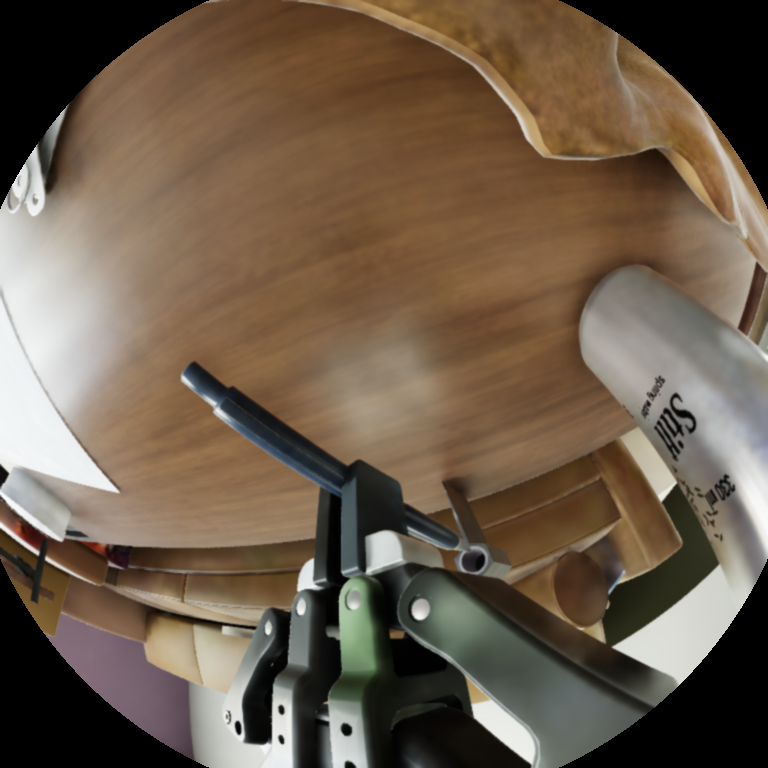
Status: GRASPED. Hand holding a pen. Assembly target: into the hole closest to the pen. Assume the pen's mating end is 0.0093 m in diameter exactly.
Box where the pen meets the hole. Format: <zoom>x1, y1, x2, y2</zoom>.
<zoom>410, 490, 510, 590</zoom>
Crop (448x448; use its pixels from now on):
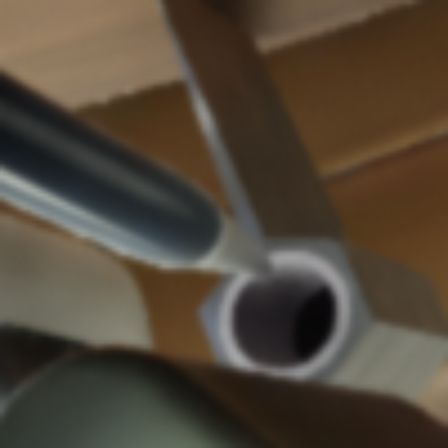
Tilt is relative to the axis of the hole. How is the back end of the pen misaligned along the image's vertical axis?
Tilted up
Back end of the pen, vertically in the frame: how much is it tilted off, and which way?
4°, up
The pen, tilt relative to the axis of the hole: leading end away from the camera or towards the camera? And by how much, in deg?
Towards, 11°
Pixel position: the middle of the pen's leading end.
(269, 268)
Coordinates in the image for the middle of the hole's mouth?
(283, 316)
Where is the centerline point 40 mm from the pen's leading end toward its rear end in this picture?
(47, 161)
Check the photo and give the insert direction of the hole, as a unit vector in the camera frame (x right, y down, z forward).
[0.59, 0.57, 0.57]
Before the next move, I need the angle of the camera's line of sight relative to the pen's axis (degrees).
34°
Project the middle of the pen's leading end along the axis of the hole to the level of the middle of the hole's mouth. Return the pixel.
(288, 274)
